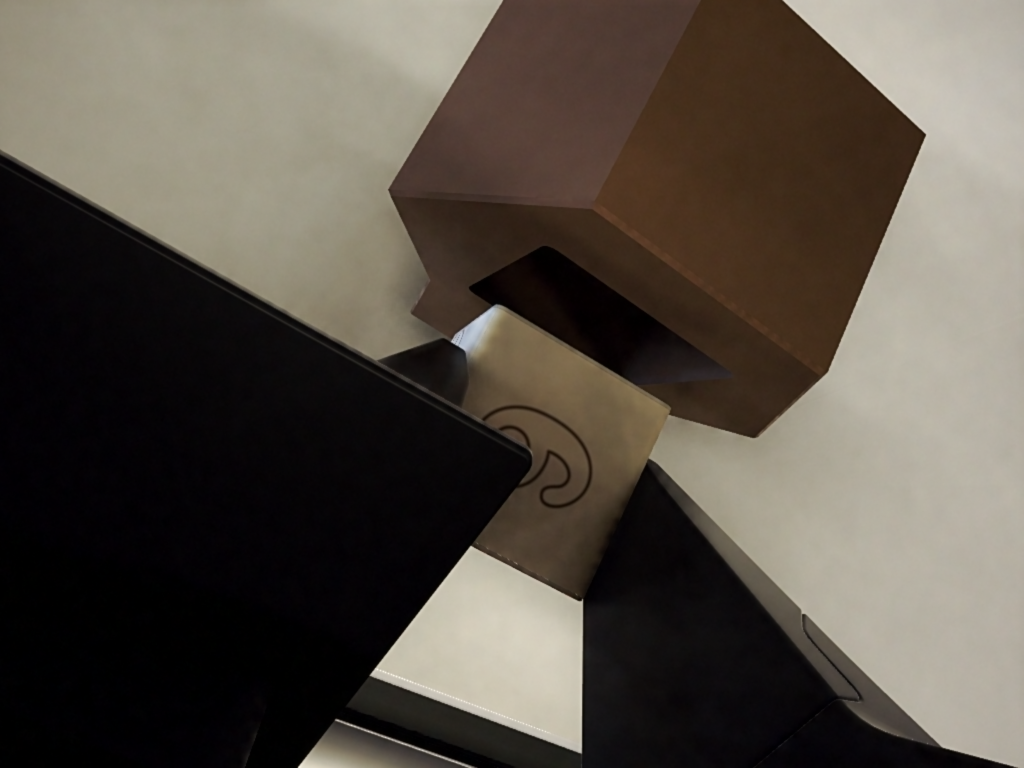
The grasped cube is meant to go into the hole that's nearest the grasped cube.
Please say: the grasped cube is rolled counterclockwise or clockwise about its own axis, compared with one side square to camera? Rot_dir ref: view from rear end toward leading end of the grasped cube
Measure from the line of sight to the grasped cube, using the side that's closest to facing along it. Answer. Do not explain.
Clockwise
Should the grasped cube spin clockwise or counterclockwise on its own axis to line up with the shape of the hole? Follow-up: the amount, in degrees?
6 degrees clockwise
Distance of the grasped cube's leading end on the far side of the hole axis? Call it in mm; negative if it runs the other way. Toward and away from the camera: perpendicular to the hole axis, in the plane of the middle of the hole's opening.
8.0
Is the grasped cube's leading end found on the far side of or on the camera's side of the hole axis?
Far side
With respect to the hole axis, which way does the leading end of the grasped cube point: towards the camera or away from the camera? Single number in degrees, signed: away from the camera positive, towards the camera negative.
-1
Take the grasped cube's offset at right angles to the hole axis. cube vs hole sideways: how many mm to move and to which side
2.1 mm, right
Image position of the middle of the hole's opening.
[589, 328]
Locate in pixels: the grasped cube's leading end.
[553, 367]
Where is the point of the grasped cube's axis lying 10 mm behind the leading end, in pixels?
[525, 423]
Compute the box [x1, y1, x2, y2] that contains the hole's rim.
[465, 243, 739, 387]
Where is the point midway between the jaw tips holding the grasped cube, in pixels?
[517, 423]
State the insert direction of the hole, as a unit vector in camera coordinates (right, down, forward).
[0.45, -0.86, 0.22]
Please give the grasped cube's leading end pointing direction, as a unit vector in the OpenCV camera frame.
[0.45, -0.87, 0.20]
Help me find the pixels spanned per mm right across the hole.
6.7
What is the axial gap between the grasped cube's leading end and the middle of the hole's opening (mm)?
5.7
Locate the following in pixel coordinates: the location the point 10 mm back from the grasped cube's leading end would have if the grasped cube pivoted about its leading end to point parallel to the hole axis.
[525, 422]
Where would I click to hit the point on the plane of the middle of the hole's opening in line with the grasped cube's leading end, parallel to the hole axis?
[569, 337]
